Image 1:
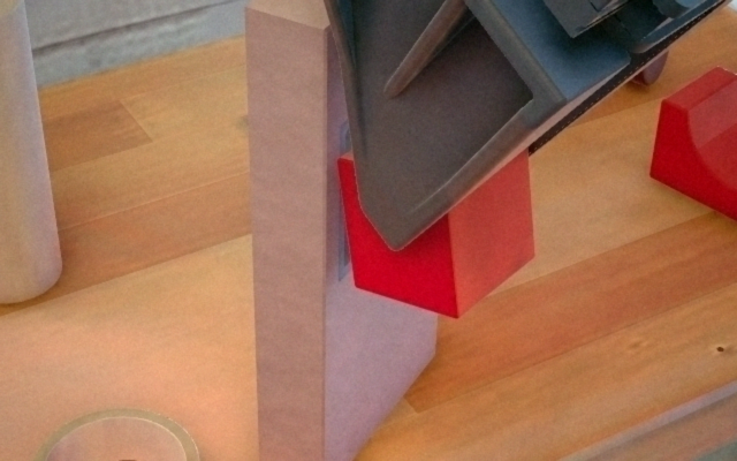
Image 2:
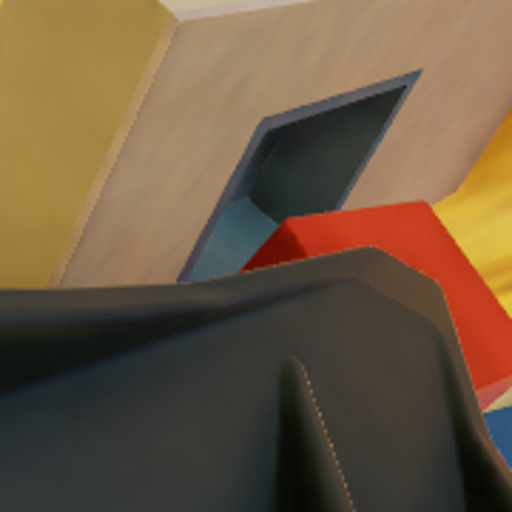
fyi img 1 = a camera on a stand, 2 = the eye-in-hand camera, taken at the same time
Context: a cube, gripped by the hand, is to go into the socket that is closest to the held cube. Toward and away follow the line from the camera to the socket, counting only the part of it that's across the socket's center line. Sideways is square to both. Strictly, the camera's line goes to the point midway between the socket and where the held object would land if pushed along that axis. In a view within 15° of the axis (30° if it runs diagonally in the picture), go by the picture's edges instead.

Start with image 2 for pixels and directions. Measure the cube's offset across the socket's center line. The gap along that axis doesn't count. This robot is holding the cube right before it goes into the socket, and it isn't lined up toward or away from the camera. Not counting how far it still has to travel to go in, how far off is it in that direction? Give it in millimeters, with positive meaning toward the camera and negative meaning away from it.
-5.9 mm
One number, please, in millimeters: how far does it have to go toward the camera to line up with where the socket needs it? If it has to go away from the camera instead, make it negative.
+5.9 mm
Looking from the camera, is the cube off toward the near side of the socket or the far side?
Far side
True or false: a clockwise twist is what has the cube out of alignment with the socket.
True
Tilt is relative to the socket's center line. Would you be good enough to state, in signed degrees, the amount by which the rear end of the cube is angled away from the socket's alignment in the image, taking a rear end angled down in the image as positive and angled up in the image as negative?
+14.4°
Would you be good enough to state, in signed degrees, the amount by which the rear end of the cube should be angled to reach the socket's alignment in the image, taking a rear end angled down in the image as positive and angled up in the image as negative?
-14.4°
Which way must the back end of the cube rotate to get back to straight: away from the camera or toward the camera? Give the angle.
Away from the camera, 3.9°
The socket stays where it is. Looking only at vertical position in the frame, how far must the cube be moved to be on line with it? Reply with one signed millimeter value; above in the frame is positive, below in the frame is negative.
+6.3 mm
